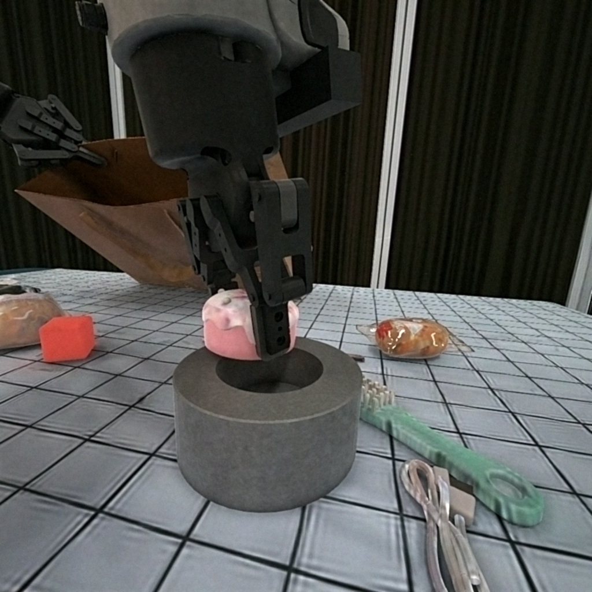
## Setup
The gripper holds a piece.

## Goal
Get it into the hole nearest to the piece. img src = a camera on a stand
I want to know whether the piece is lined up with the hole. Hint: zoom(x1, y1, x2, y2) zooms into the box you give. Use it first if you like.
zoom(170, 260, 380, 470)
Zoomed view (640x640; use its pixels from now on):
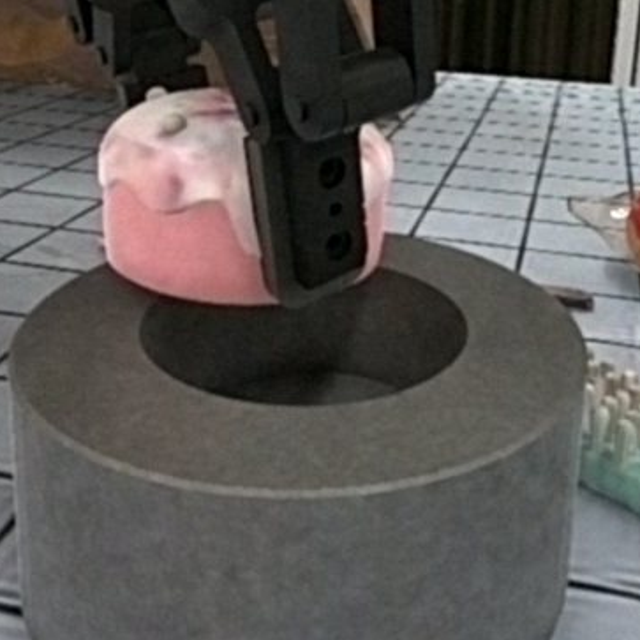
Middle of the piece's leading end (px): (245, 256)
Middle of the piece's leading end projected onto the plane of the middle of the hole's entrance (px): (245, 268)
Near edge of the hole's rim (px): (312, 406)
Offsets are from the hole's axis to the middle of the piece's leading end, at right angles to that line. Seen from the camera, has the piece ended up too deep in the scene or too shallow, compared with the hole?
Too deep
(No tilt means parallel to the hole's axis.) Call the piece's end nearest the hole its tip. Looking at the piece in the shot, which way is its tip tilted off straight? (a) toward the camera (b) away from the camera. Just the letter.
a
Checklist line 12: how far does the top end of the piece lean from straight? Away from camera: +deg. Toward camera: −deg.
2°
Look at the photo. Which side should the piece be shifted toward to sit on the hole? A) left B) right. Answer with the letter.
B
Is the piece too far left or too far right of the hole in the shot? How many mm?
Left, 13.8 mm
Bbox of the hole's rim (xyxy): [139, 258, 467, 406]
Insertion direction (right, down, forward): [-0.04, 0.98, 0.21]
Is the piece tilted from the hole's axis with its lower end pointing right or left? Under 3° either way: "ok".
ok
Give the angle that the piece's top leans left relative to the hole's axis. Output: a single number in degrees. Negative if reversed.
-2
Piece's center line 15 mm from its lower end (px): (248, 196)
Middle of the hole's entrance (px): (306, 319)
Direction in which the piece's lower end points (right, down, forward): [-0.07, 0.98, 0.18]
